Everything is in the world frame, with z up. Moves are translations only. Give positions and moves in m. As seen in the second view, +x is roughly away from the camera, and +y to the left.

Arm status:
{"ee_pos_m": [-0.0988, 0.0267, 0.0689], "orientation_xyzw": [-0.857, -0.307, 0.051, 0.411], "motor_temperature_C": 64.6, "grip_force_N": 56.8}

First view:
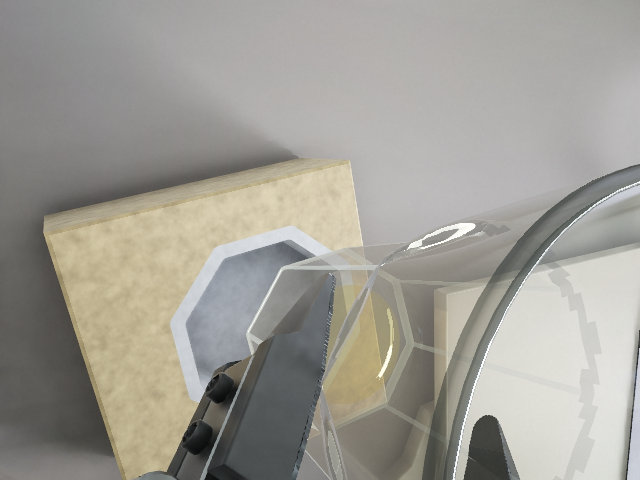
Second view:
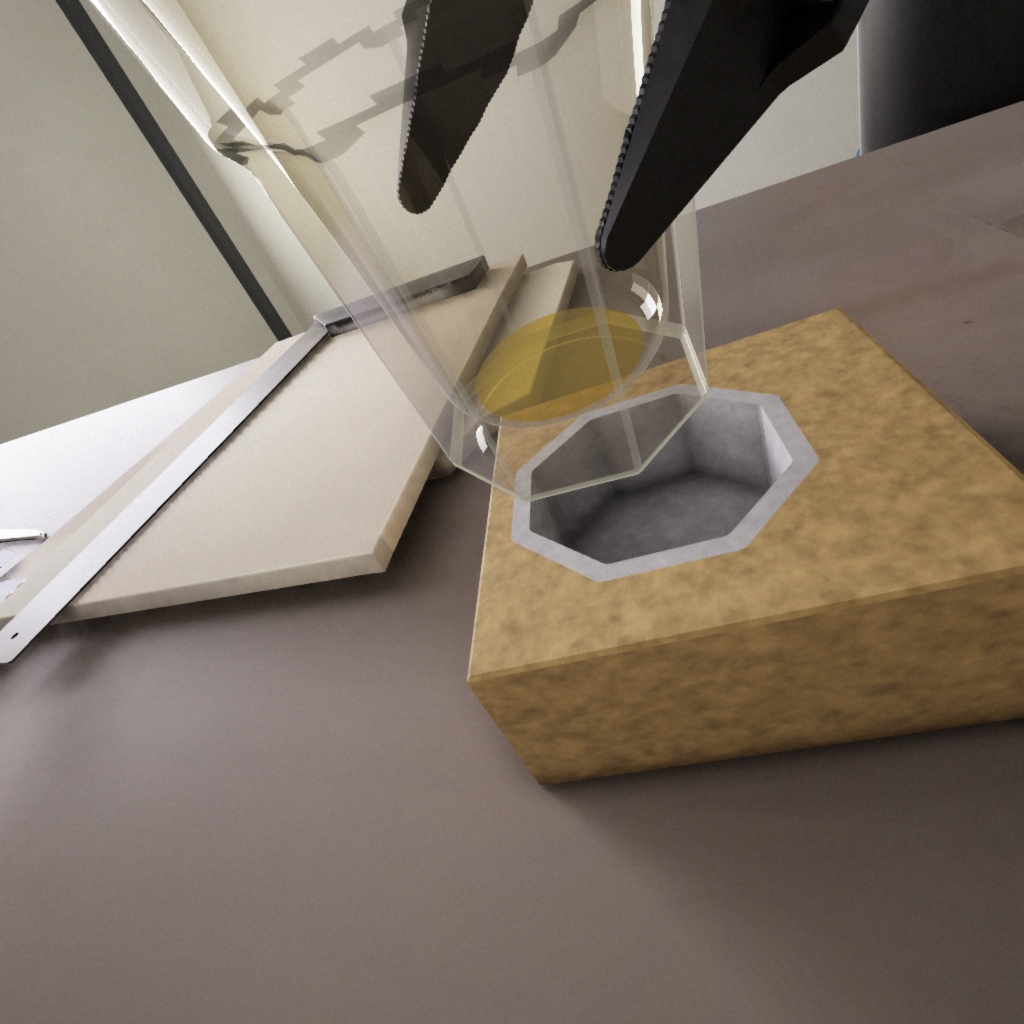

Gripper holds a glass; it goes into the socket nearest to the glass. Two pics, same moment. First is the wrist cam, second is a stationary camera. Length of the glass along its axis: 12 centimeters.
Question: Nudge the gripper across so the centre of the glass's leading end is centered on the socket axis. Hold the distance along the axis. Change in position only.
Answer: [-0.0011, -0.0125, 0.0000]
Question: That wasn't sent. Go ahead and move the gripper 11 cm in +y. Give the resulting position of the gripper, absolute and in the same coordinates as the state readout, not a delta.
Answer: [-0.0988, 0.1367, 0.0689]
